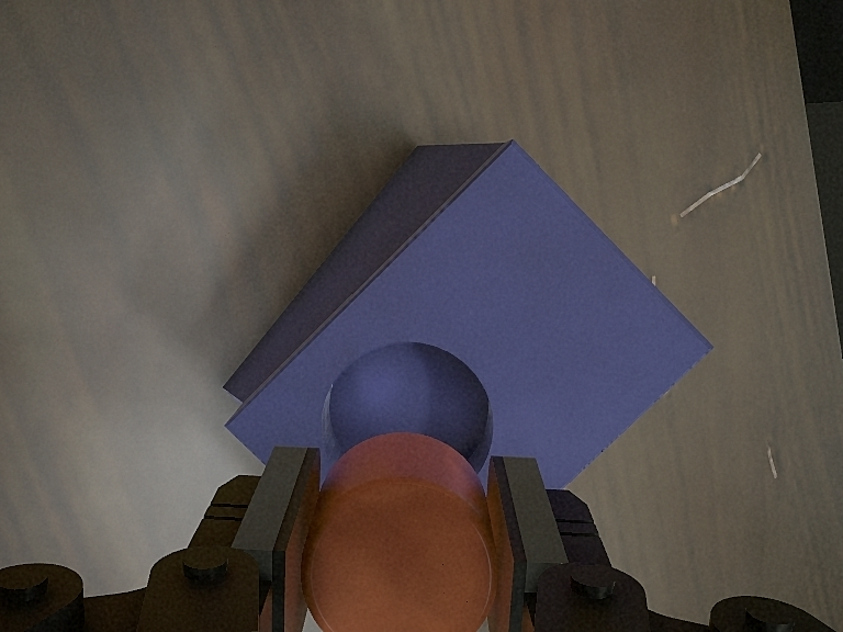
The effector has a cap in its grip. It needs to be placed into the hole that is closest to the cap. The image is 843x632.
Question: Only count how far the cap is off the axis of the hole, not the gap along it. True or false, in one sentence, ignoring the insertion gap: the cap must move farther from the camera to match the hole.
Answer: False, it must not move farther from the camera.
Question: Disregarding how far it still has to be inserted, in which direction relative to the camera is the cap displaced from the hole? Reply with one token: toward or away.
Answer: away
